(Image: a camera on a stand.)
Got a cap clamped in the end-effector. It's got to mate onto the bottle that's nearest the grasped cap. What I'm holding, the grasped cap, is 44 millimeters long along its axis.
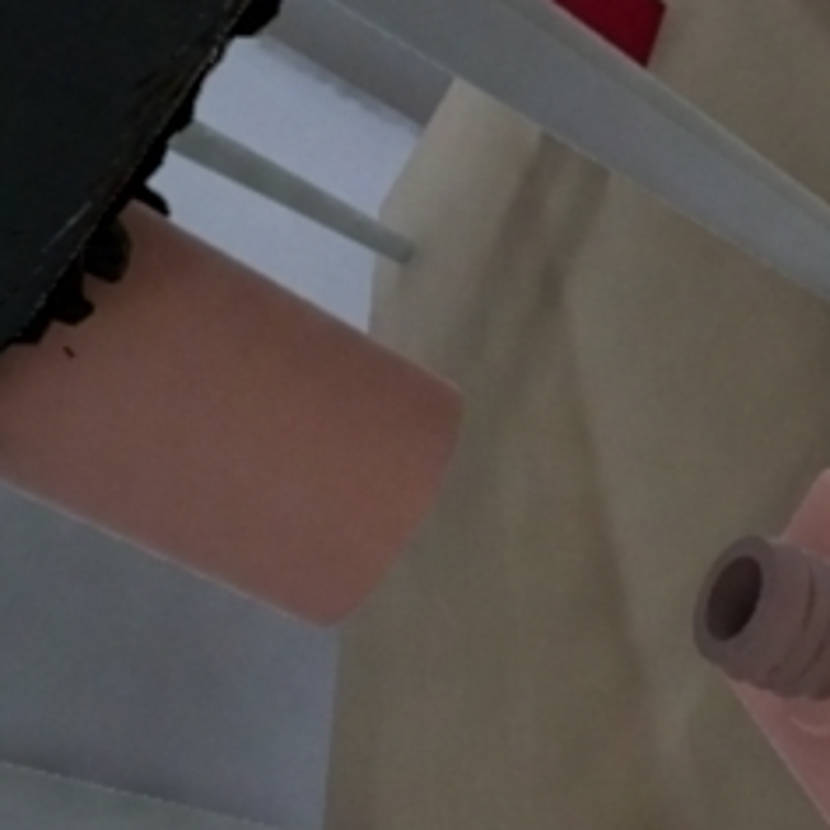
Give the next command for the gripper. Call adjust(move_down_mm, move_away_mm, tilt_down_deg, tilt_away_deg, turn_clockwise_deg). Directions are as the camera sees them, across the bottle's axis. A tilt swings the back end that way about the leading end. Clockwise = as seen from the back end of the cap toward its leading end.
adjust(-2.9, -1.4, 6, 1, 0)

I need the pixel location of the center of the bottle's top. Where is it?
(733, 597)

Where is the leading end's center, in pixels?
(382, 501)

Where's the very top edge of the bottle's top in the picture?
(759, 533)

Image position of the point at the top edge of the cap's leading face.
(451, 383)

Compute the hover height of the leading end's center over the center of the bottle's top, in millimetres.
25.9

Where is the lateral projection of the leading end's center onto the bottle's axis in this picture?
(407, 461)

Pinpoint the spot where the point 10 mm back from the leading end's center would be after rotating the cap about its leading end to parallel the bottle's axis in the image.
(219, 437)

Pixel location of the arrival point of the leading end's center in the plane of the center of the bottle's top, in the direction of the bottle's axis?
(709, 630)

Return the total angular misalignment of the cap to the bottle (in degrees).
6
